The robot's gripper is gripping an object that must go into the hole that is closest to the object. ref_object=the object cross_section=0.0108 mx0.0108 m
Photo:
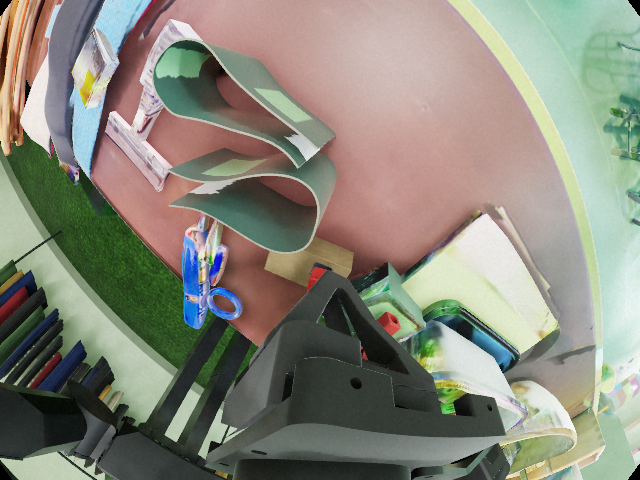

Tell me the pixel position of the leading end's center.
x=321, y=275

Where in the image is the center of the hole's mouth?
x=321, y=272

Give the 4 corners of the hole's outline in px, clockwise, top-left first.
x=315, y=261, x=333, y=269, x=326, y=283, x=309, y=276

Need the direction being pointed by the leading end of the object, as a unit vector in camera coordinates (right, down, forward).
[0.17, -0.45, 0.88]

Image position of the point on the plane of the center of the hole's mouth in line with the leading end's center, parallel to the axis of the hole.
x=323, y=267

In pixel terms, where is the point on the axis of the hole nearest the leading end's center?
x=318, y=280

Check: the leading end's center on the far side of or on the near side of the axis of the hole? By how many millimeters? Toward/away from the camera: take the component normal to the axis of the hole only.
Near side, 4 mm

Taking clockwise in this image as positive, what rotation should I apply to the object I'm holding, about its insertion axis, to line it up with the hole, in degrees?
+10°

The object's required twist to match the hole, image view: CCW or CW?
CW

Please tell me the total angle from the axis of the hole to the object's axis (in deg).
1°
